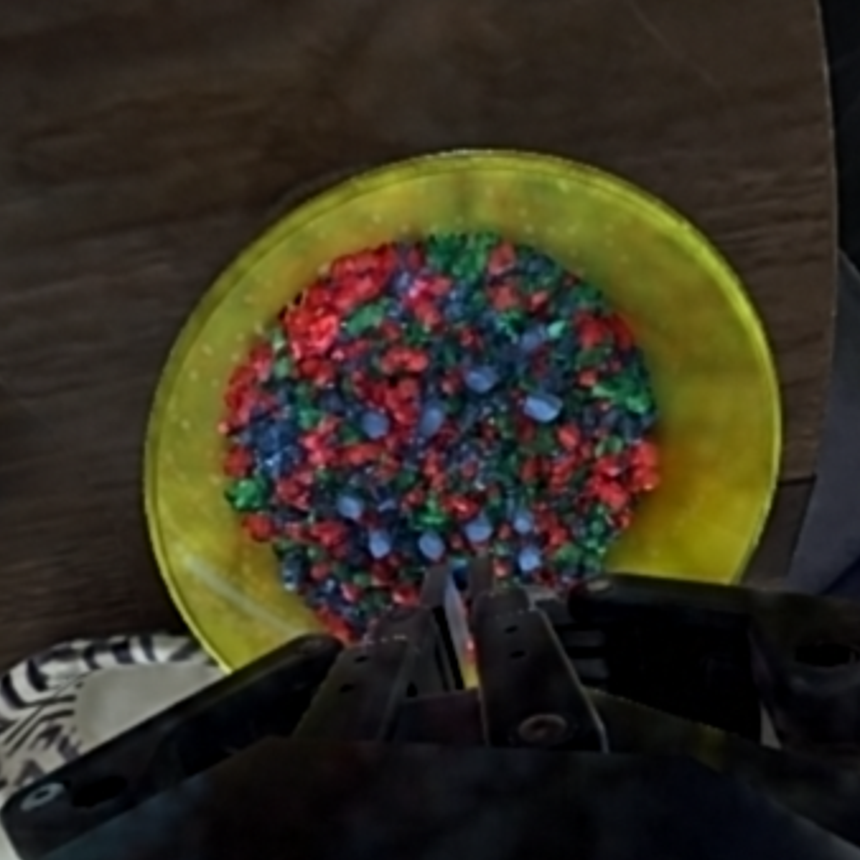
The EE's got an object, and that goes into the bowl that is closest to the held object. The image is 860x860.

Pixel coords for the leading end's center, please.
(462, 570)
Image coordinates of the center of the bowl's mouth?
(479, 542)
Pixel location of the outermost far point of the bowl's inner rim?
(541, 730)
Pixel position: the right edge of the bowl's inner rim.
(771, 440)
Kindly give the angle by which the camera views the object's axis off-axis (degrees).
40
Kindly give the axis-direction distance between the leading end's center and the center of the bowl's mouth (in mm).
9
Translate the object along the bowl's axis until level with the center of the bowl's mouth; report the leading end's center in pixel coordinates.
(457, 554)
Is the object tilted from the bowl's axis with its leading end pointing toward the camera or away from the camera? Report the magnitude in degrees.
Can't tell exactly from this view: probably between 31 deg toward and 4 deg away. A closer look or another angle would help.
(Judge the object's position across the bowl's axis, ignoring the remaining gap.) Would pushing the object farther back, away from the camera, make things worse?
Yes
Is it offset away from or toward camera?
Away
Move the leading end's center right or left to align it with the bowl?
right
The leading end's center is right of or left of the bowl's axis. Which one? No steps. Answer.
left
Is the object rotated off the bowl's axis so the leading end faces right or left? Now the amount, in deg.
Hard to tell from this view: probably between 25 deg left and 10 deg right. A closer look or another angle would help.
